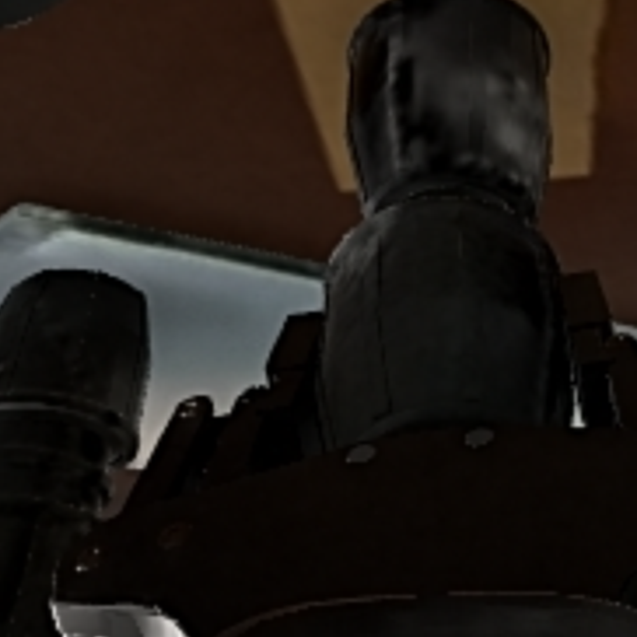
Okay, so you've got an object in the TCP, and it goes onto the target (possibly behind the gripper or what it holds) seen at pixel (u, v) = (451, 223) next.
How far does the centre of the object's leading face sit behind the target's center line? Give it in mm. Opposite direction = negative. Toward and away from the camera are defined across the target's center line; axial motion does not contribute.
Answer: +3.9
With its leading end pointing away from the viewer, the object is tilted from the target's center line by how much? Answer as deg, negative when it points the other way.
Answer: +18
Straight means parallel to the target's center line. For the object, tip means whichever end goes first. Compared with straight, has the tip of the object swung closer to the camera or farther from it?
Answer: farther
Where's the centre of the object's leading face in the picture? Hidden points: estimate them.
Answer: (444, 293)
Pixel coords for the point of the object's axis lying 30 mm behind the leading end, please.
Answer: (447, 411)
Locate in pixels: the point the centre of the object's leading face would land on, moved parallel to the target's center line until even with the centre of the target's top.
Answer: (443, 235)
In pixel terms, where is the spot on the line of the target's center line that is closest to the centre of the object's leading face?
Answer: (451, 282)
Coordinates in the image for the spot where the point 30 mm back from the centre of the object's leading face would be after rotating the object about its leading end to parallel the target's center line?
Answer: (445, 443)
